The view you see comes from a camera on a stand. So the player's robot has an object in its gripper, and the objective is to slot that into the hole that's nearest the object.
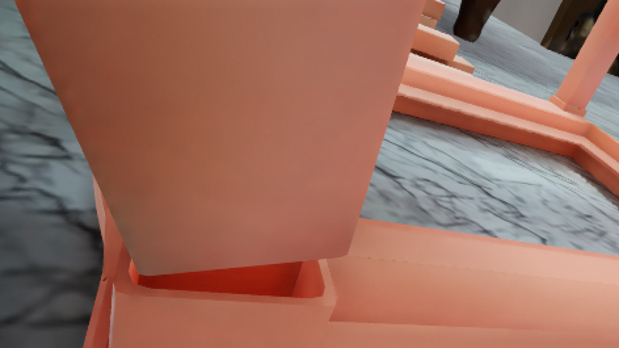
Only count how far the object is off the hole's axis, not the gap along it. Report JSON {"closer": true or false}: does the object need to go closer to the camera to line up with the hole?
{"closer": false}

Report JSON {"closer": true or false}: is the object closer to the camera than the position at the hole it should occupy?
{"closer": true}

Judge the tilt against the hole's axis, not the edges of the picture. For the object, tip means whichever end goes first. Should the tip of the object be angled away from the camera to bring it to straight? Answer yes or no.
no

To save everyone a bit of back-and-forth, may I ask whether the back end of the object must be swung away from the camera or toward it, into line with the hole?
Away

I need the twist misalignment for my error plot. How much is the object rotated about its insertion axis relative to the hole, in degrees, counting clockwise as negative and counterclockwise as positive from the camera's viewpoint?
4°

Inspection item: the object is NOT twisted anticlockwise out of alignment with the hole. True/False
False

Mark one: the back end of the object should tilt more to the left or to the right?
right
